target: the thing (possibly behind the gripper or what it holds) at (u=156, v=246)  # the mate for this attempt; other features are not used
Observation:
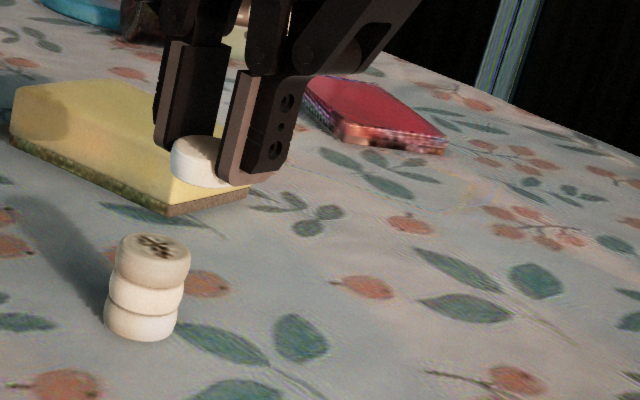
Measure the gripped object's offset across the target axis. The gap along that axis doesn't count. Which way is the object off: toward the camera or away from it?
Away from the camera, 11.5 mm.

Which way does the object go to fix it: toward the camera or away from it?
Toward the camera, 11.5 mm.

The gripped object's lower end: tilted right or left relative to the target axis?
right

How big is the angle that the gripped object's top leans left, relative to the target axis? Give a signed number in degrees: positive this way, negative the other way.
3.5

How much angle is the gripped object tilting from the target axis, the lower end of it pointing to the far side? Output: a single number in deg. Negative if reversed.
4.1

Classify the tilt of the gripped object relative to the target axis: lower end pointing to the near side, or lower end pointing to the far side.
far side

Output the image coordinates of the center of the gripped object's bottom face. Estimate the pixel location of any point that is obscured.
(204, 174)

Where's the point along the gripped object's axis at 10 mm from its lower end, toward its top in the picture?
(209, 147)

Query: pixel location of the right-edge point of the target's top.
(191, 253)

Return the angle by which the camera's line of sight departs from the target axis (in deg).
66.5°

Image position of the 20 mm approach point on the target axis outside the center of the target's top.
(168, 191)

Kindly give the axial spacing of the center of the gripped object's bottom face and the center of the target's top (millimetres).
24.3 mm

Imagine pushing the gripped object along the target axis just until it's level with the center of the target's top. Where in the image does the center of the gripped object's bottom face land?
(189, 239)

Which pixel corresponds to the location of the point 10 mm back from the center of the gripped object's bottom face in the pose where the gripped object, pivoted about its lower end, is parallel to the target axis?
(211, 147)
